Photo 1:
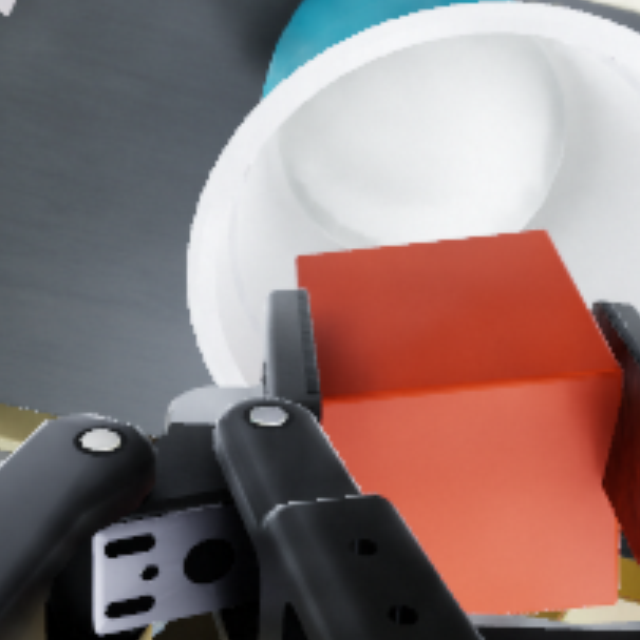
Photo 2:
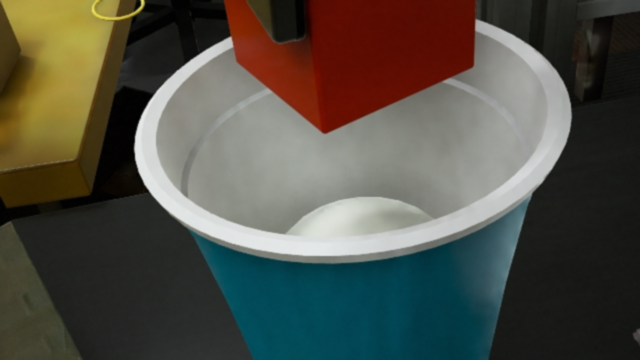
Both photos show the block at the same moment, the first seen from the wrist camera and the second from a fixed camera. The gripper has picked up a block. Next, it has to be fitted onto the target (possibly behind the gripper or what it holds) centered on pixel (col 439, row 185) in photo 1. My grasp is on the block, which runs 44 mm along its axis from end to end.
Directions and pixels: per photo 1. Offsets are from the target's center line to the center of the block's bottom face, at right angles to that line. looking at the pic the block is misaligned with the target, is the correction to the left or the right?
to the right

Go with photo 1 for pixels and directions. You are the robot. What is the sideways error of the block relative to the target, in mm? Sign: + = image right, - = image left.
-12.0 mm

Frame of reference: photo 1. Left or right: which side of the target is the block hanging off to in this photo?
left

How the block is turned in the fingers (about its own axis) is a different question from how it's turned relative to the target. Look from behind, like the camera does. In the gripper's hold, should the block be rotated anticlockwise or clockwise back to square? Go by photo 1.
It should be rotated clockwise by 10 degrees.

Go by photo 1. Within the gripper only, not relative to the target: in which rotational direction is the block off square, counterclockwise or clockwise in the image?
Counterclockwise

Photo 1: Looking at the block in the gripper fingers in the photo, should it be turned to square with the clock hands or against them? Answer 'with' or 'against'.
with

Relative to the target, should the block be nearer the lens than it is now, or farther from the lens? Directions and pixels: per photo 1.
Nearer

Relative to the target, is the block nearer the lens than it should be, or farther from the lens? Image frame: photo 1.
Farther

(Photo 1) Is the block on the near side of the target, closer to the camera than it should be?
No
